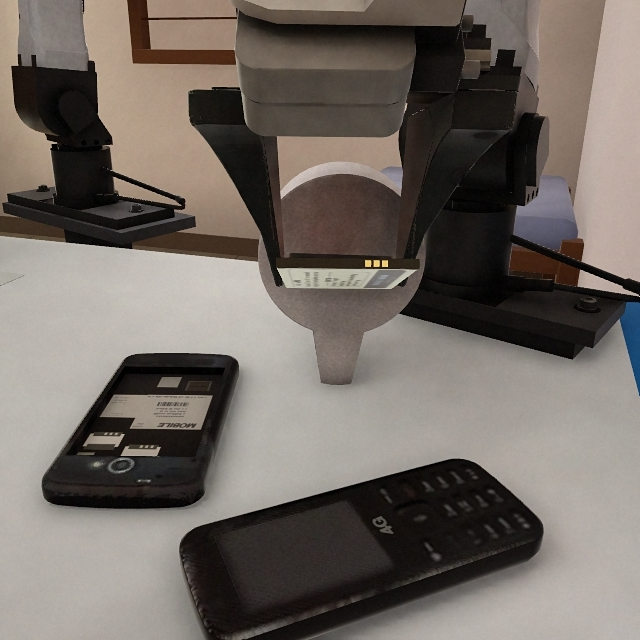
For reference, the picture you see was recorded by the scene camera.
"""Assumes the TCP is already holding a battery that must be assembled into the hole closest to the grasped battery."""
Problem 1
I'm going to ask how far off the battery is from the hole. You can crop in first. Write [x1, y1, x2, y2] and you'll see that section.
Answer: [200, 200, 480, 480]
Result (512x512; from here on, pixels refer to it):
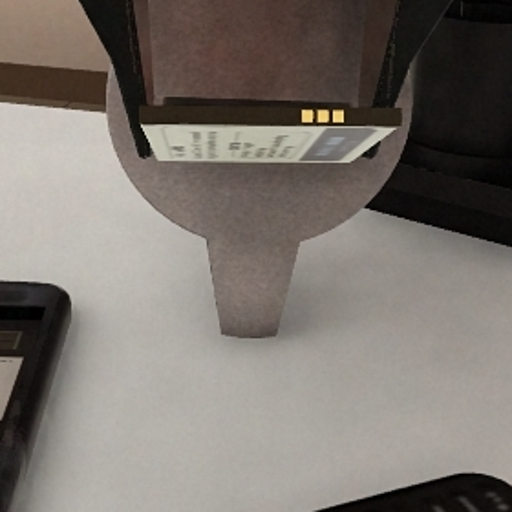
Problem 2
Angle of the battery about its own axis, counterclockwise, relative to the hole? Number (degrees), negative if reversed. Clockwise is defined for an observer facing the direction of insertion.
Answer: 1.3
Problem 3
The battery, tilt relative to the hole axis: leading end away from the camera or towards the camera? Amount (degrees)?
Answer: away, 24.3 degrees
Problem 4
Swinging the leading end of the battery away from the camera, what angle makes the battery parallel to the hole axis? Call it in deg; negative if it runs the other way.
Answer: -24.3
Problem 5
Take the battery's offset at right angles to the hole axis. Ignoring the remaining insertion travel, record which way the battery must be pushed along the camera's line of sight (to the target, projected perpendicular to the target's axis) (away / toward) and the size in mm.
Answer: Toward, 10 mm
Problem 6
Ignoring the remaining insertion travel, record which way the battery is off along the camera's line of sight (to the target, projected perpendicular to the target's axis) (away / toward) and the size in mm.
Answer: Away, 10 mm
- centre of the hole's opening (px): x=258, y=107
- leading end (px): x=254, y=154
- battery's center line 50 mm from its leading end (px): x=262, y=135
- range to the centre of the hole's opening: 34.3 cm
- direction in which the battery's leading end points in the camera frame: [-0.01, 0.04, 1.00]
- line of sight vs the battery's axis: 5.8 degrees
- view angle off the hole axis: 16.7 degrees
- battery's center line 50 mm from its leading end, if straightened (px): x=256, y=221
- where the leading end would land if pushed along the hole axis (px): x=254, y=142
